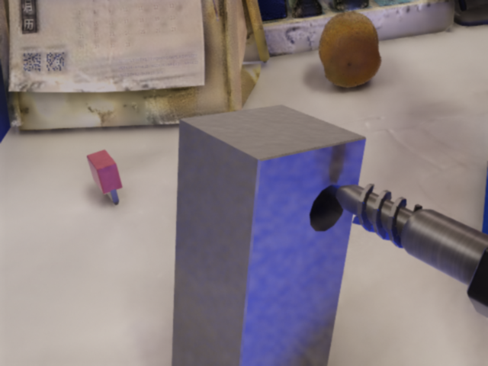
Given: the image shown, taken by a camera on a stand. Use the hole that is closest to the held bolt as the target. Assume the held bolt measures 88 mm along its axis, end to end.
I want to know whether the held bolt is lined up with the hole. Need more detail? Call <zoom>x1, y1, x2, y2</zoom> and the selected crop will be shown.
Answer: <zoom>268, 80, 488, 300</zoom>
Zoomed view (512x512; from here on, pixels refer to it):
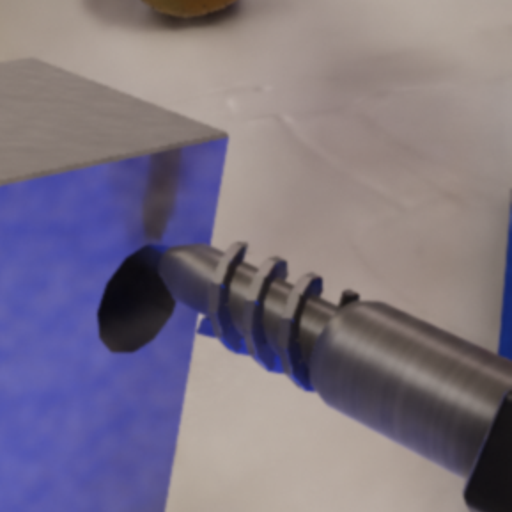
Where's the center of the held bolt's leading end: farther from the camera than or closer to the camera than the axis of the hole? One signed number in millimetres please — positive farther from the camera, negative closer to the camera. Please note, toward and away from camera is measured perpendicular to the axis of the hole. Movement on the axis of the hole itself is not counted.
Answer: -2.9
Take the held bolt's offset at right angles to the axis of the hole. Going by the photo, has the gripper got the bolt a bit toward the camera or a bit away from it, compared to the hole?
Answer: A bit toward the camera, 2.9 mm.
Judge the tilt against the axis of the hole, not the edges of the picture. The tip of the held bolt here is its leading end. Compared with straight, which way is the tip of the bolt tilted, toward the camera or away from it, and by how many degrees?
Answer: Toward the camera, 2°
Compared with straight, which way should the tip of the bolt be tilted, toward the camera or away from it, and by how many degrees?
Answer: Away from the camera, 2°
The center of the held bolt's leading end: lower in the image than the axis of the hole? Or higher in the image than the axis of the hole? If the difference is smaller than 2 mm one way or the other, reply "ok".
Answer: higher
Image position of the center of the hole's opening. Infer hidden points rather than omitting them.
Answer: (140, 299)
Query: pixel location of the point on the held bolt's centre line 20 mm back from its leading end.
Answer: (299, 326)
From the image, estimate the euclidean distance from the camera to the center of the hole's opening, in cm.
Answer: 16.8 cm
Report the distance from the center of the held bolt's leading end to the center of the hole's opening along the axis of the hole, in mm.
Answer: 3.1
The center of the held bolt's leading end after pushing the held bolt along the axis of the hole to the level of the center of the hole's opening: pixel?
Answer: (150, 252)
